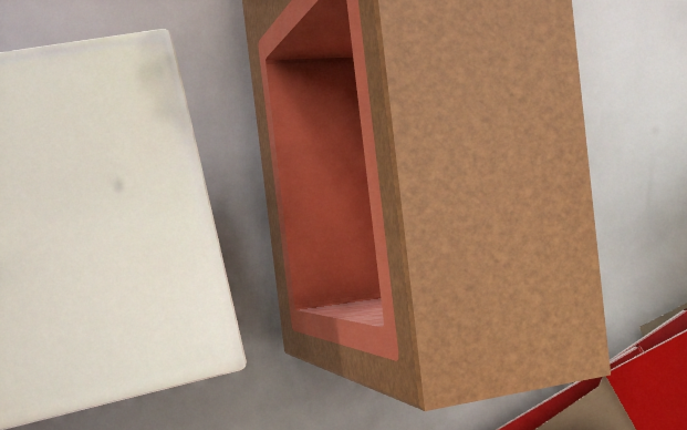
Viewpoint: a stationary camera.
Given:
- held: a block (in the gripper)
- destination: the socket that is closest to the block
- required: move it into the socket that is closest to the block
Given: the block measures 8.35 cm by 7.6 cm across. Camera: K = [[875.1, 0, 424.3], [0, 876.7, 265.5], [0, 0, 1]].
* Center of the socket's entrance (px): (314, 171)
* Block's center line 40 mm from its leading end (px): (45, 244)
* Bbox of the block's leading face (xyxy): [169, 25, 248, 369]
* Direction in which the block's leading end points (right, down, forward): [0.94, -0.22, 0.26]
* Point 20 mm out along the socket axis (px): (238, 177)
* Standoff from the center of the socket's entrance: 28 mm
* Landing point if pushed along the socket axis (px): (308, 202)
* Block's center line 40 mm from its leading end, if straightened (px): (40, 228)

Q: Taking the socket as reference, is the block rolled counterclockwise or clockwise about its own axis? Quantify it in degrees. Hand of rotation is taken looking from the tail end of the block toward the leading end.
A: Counterclockwise, 1.6 degrees

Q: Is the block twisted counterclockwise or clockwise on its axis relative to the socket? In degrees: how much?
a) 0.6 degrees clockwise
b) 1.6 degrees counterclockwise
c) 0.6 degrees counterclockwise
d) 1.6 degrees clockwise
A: b

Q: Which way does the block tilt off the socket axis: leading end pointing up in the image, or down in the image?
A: Up

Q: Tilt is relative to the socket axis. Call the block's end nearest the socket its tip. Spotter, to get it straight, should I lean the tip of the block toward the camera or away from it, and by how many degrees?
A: Away from the camera, 5.7°

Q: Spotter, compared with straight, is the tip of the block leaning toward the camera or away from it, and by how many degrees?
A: Toward the camera, 5.7°

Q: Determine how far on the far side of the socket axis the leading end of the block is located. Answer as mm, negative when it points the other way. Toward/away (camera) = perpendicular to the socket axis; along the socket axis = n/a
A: 11

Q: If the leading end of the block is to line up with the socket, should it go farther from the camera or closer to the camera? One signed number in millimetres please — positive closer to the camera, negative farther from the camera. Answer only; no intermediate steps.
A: 11

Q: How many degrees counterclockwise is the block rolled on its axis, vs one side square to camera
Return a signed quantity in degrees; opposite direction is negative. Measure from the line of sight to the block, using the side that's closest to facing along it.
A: 3.6
